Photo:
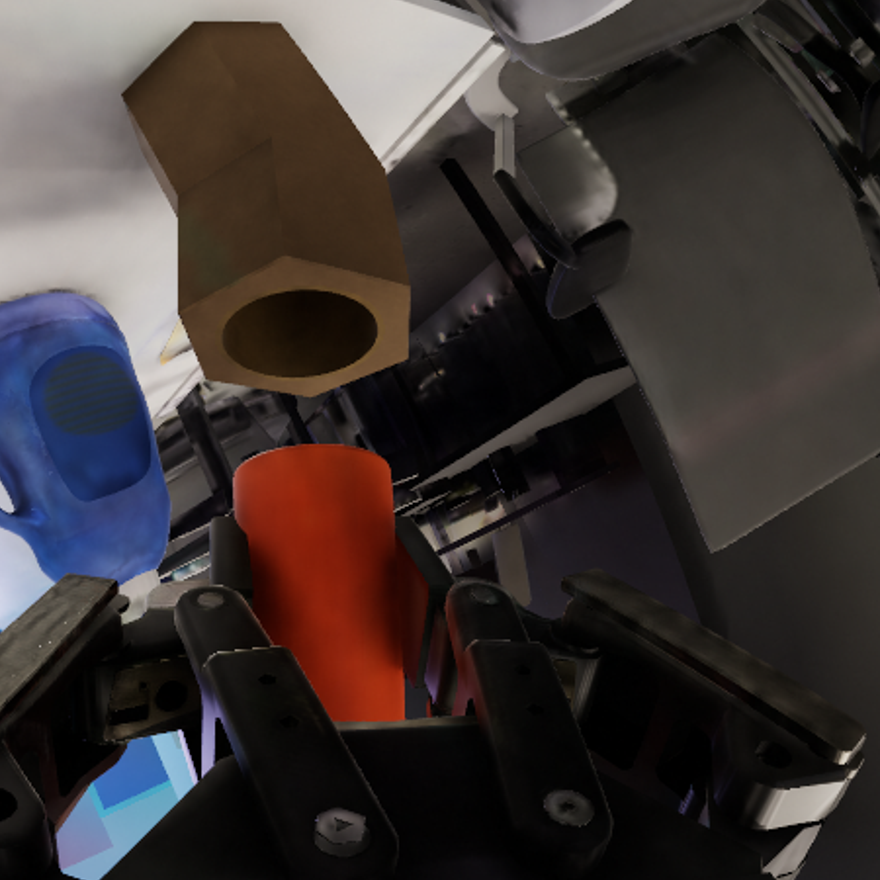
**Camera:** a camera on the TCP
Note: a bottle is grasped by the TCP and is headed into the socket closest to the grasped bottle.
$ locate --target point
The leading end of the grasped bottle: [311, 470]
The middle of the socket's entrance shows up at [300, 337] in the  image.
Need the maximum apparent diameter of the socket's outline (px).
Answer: 156 px
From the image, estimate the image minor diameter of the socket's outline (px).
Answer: 87 px
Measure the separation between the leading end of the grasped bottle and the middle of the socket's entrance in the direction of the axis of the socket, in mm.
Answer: 34 mm
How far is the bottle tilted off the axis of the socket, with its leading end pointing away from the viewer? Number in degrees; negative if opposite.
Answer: -4.3
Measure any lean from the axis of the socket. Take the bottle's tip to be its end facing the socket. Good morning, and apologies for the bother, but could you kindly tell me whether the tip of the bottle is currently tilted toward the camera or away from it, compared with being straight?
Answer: Toward
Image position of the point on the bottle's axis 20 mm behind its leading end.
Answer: [316, 559]
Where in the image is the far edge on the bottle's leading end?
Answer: [313, 494]
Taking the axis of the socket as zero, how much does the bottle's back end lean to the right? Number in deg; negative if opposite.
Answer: -0.7
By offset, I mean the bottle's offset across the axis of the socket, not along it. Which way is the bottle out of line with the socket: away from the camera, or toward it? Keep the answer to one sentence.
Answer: It is out of line away from the camera.
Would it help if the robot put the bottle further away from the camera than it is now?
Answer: No
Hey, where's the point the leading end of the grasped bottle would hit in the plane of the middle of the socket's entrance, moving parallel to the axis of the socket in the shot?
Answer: [301, 342]
